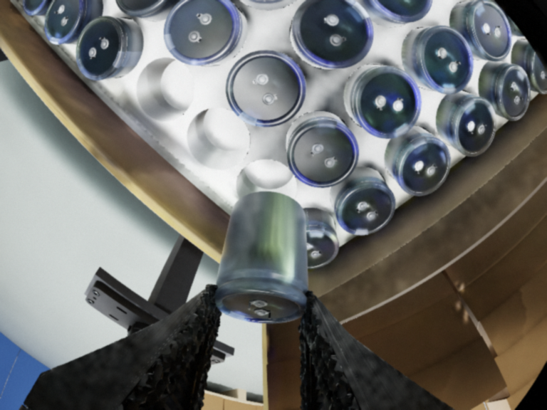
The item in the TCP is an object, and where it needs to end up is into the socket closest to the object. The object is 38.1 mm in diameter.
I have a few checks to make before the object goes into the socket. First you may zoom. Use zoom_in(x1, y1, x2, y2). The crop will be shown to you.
zoom_in(170, 160, 400, 390)
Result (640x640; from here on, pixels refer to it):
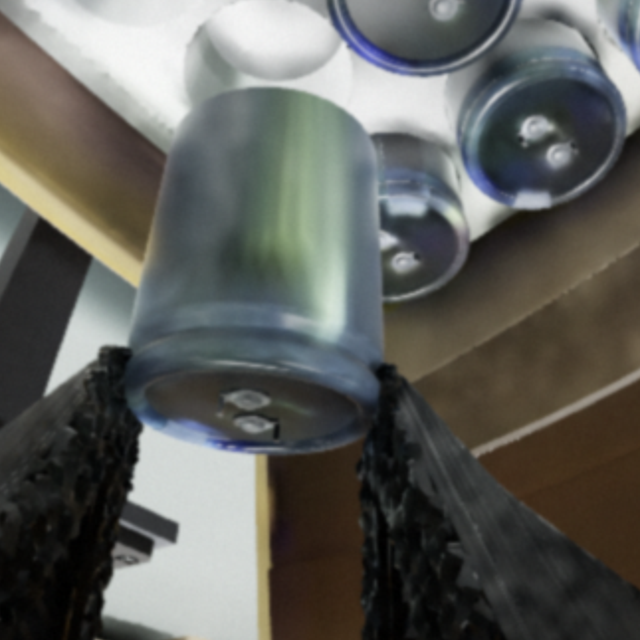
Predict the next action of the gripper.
Tilt the object's tail end 12° towards the camera, pivoting on its leading end. Move the object 3 mm left and 2 mm away from the camera. Then push it straight in.
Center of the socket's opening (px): (267, 78)
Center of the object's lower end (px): (272, 159)
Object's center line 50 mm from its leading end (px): (249, 418)
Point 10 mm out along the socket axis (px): (264, 100)
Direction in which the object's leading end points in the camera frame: [0.05, -0.71, 0.71]
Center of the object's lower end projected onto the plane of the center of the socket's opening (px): (282, 72)
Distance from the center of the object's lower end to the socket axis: 4 mm
